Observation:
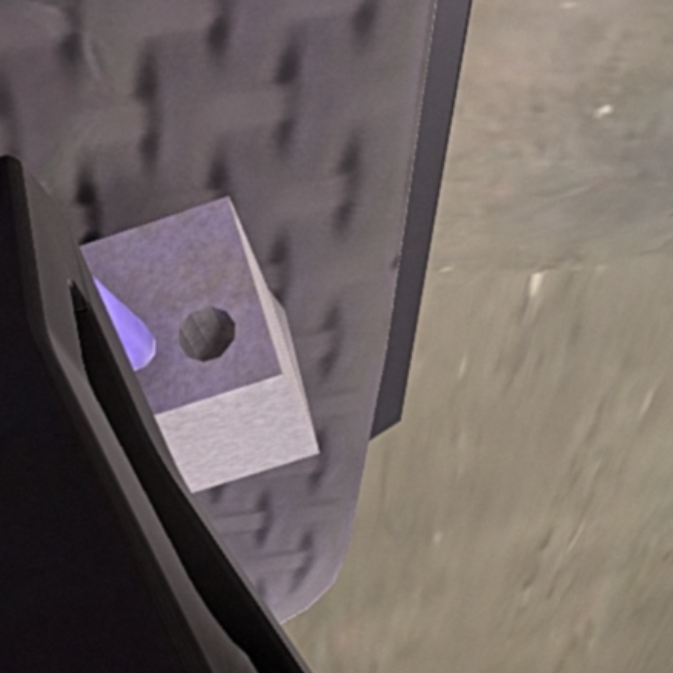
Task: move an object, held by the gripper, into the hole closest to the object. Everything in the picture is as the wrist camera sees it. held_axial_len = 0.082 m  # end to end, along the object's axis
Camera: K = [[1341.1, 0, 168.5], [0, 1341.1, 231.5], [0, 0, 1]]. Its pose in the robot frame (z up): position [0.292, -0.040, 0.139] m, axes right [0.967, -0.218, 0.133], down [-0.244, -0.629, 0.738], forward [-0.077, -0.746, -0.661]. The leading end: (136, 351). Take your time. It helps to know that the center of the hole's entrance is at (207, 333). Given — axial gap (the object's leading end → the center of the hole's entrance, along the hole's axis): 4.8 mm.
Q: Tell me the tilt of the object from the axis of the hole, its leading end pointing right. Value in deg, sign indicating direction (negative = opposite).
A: +6
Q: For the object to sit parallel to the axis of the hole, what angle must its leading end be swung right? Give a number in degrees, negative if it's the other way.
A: -6
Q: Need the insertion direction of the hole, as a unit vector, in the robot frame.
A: [0.05, -0.97, -0.23]
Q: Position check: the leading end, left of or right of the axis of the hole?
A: left
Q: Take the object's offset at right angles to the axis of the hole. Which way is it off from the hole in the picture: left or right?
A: Left
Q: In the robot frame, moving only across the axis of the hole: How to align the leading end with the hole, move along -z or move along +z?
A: -z
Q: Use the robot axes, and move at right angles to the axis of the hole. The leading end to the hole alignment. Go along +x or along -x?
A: +x
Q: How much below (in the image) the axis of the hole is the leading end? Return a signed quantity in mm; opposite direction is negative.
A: +3.7
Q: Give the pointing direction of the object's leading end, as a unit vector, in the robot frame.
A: [0.15, -0.97, -0.20]
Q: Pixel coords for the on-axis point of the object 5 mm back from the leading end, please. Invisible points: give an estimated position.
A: (123, 338)
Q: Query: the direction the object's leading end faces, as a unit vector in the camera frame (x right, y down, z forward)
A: [0.33, 0.42, 0.84]
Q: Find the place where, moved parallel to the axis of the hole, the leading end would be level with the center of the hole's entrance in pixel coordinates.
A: (145, 364)
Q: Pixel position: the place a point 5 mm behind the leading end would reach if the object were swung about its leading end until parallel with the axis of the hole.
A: (127, 338)
